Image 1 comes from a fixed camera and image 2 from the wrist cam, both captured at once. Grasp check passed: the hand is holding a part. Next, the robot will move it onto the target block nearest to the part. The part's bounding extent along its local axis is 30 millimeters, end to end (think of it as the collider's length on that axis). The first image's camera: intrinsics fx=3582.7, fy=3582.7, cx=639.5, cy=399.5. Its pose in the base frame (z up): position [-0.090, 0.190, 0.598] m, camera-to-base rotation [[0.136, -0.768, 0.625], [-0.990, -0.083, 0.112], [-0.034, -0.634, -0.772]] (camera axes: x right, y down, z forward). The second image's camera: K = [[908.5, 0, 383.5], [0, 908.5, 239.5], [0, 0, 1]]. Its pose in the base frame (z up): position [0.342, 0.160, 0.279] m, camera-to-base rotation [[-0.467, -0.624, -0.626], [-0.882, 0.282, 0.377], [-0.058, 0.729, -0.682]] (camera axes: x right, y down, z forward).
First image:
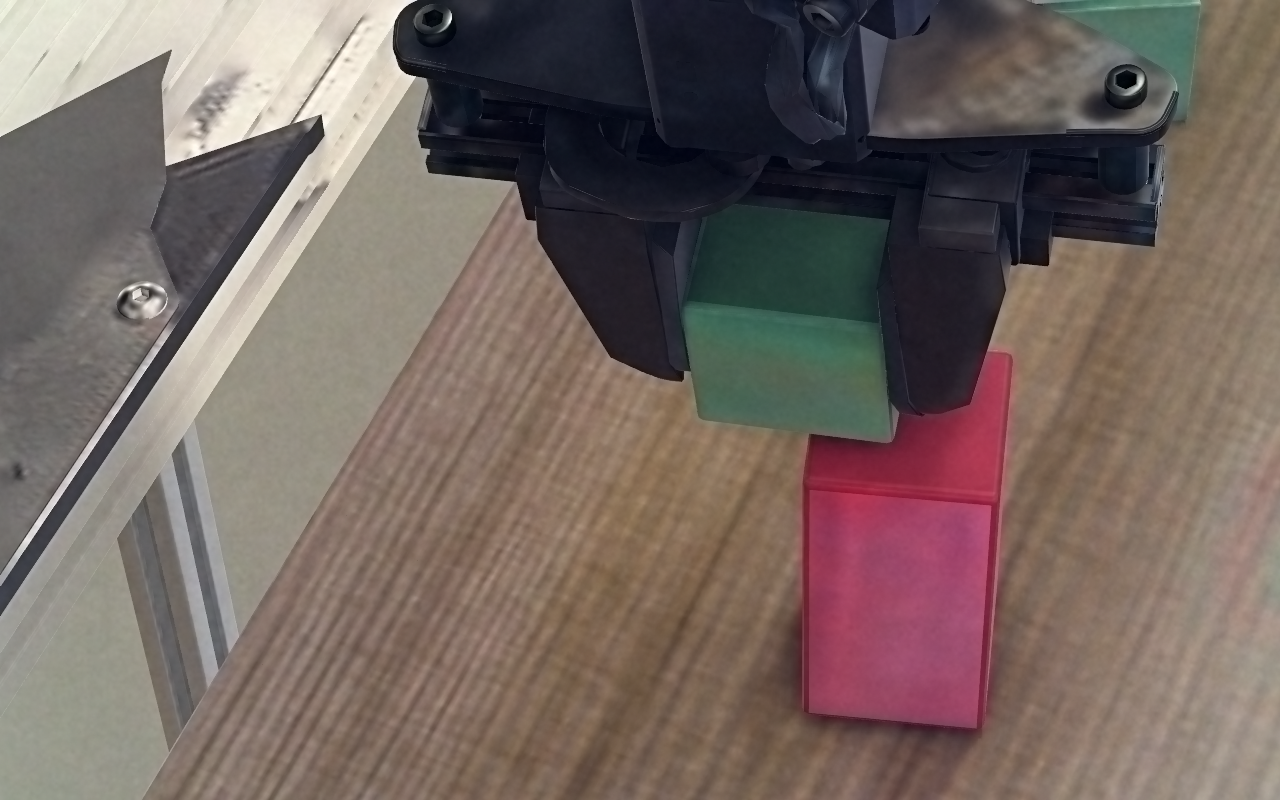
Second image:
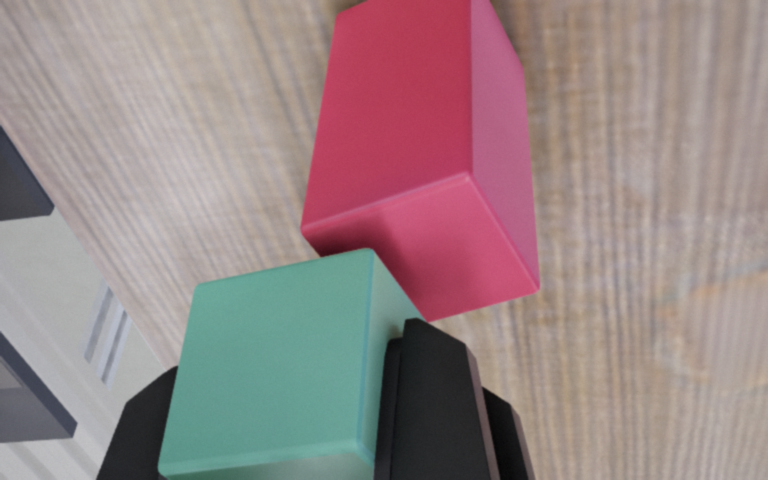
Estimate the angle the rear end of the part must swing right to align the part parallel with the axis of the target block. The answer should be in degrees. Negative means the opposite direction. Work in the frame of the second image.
-1
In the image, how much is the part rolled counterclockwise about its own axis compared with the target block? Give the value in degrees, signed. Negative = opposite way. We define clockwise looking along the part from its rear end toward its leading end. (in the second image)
-5
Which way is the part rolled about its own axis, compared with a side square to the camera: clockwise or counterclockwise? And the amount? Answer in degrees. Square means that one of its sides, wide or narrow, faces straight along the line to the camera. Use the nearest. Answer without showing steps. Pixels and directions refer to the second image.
counterclockwise, 30°
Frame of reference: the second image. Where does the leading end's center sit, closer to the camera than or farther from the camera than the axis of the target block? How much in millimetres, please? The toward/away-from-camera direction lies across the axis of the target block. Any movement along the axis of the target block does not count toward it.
farther, 4 mm
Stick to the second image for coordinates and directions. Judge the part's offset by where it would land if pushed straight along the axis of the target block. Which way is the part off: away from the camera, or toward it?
away
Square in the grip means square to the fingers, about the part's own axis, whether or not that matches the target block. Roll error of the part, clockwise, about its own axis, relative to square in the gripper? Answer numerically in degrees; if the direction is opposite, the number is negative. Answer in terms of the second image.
1
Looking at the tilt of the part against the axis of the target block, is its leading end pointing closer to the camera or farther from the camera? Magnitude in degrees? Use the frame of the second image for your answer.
closer, 7°
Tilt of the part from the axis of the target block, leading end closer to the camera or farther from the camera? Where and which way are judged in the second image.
closer
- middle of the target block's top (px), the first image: (909, 414)
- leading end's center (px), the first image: (812, 352)
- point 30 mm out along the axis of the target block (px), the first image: (914, 281)
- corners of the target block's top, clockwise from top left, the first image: (821, 331), (1014, 347), (1000, 500), (801, 483)
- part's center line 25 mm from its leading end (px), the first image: (802, 254)
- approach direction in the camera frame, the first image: [0.03, 0.63, 0.77]
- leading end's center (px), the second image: (324, 313)
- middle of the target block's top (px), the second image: (422, 264)
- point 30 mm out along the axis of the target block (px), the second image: (416, 431)
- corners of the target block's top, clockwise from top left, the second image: (295, 232), (469, 173), (543, 295), (384, 338)
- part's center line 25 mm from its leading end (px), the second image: (308, 467)
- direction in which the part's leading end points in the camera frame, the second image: [0.05, -0.81, 0.59]
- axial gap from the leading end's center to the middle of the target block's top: 8 mm
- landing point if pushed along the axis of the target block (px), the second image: (329, 275)
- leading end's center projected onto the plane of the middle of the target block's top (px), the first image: (812, 386)
